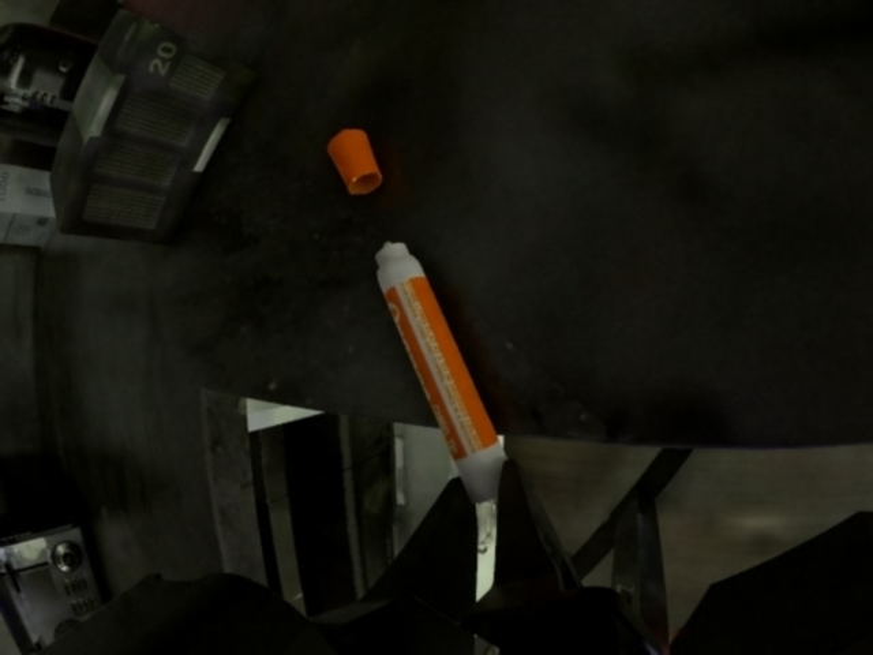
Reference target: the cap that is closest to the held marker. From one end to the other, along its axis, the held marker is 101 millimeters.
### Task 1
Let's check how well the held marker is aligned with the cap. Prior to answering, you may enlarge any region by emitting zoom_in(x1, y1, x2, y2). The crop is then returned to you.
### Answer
zoom_in(280, 160, 500, 380)
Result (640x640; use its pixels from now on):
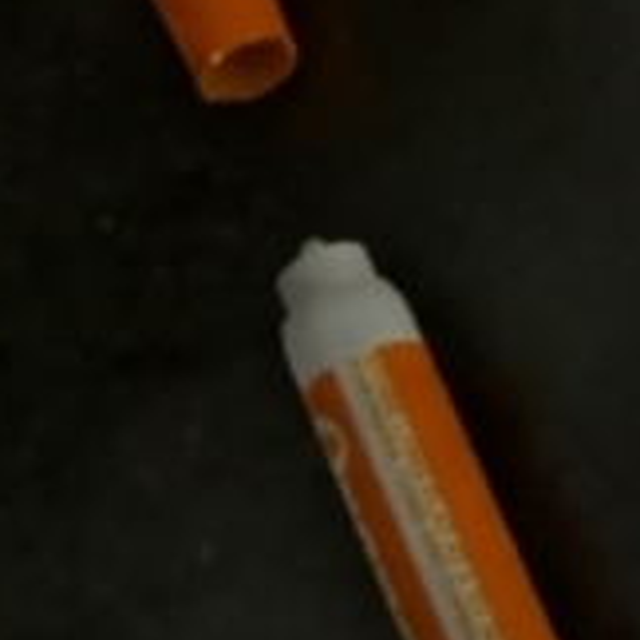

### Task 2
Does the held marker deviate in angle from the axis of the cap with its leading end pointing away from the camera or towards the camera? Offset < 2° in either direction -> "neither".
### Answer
neither
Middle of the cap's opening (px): (247, 70)
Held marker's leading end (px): (309, 241)
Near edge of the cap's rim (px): (237, 47)
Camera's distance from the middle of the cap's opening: 17.8 cm
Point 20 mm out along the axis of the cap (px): (297, 183)
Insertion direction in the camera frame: [-0.40, -0.90, 0.18]
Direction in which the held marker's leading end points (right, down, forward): [-0.40, -0.90, 0.19]
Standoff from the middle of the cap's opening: 29 mm
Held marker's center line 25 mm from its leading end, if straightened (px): (383, 408)
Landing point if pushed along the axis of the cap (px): (234, 68)
